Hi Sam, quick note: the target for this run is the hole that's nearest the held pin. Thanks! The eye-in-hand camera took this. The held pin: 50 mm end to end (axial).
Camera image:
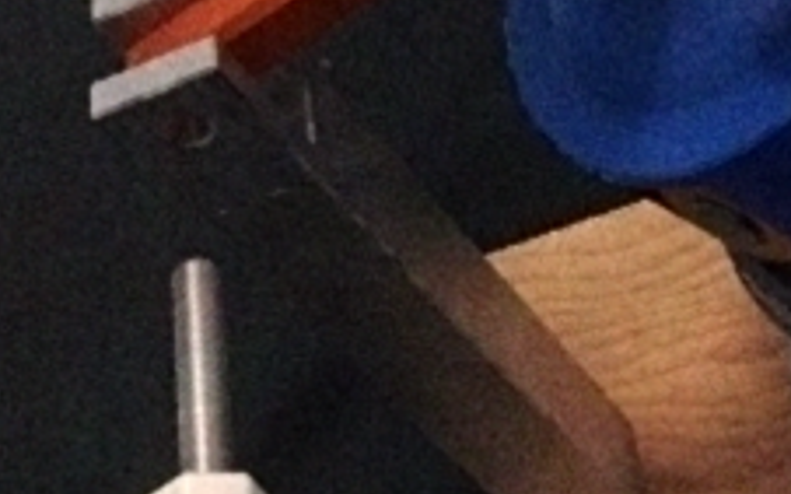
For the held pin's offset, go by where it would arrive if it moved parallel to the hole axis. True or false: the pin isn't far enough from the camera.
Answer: True
